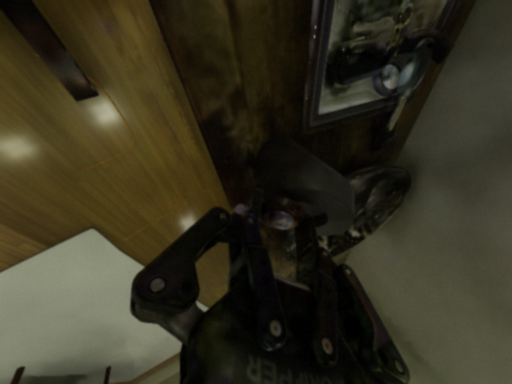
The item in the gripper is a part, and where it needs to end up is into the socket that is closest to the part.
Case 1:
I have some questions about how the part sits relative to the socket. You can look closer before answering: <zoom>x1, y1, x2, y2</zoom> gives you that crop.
<zoom>210, 60, 400, 250</zoom>
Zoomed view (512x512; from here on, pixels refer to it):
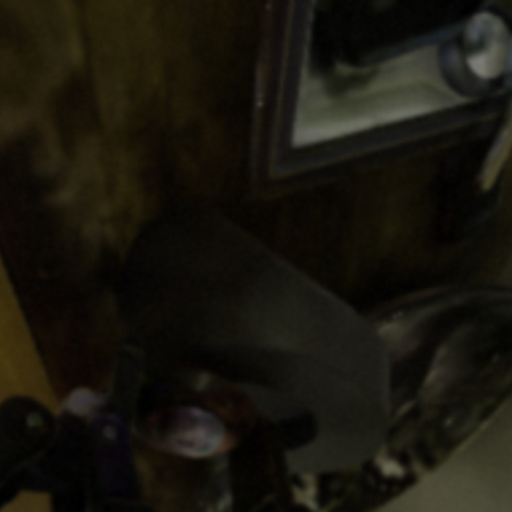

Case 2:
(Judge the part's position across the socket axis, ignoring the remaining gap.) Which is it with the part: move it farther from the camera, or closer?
Move it farther from the camera, 22.7 mm.

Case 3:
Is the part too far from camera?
No

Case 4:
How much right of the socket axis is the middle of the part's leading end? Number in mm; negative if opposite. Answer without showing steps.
-23.3

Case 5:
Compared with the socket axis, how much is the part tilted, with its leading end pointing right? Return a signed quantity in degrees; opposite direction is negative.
-4
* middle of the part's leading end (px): (189, 380)
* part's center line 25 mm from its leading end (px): (177, 443)
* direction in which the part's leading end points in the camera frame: [0.23, -0.80, 0.56]
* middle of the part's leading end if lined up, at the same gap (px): (245, 424)
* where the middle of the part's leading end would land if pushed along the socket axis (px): (190, 375)
